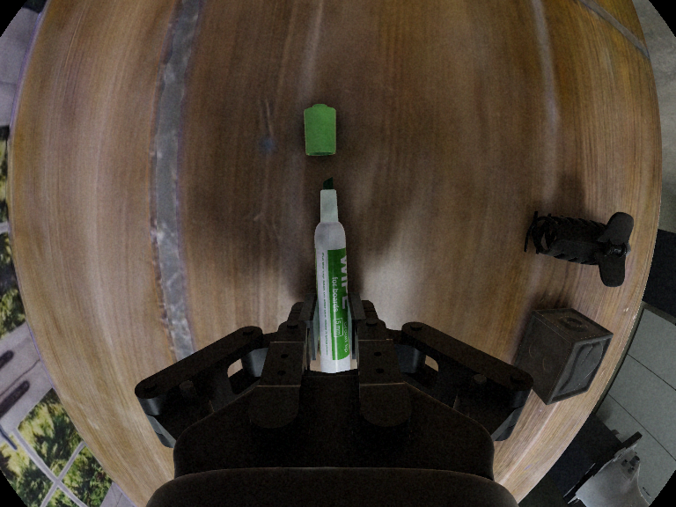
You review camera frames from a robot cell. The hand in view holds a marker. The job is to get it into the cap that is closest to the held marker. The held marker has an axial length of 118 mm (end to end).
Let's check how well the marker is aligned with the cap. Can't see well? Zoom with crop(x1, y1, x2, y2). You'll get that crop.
crop(270, 110, 400, 240)
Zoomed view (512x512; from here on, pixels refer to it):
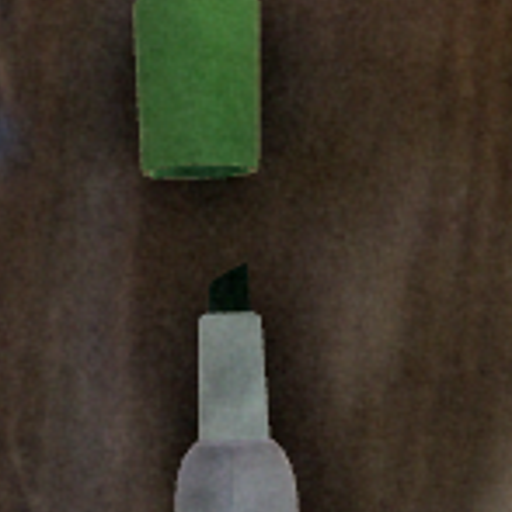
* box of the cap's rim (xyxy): [149, 164, 250, 178]
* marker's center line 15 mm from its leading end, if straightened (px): (238, 377)
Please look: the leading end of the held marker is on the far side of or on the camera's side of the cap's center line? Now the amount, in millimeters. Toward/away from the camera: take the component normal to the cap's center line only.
Hard to tell from this view: somewhere between 9.0 mm to the camera's side and 7.0 mm to the far side. I'd look again from closer, or from another side.
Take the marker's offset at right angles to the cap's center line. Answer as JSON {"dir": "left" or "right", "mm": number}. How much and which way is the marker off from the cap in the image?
{"dir": "right", "mm": 4.1}
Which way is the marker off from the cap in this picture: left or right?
right
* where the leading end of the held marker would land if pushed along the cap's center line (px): (231, 166)
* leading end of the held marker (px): (234, 263)
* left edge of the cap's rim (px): (149, 173)
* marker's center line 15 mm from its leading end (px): (238, 377)
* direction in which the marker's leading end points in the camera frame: [-0.03, -0.98, -0.20]
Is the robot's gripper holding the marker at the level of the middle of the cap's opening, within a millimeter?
no
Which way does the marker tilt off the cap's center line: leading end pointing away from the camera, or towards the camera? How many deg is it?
2° away
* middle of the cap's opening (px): (200, 171)
